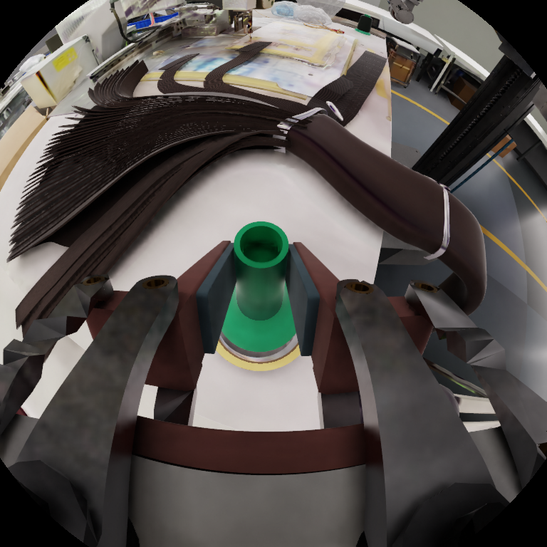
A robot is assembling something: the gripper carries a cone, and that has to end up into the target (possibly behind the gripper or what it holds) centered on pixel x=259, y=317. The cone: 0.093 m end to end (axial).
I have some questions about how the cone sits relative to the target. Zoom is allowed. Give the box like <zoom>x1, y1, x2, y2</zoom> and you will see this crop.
<zoom>130, 200, 330, 400</zoom>
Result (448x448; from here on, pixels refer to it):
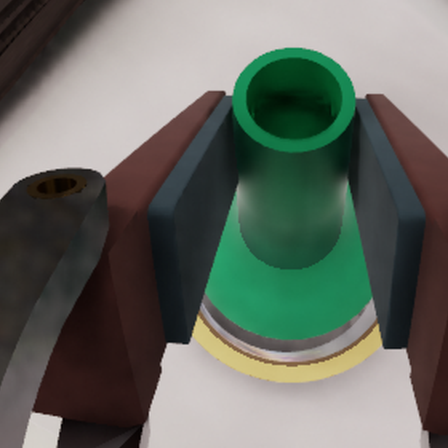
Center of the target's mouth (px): (290, 262)
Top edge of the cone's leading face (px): (291, 151)
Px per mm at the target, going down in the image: 2.6
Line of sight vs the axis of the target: 3°
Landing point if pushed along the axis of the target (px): (289, 245)
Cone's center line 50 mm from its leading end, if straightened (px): (292, 224)
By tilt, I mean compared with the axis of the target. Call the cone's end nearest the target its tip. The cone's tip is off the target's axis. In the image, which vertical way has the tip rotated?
Down
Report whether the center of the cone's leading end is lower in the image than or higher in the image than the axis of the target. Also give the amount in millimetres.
Higher, 7 mm
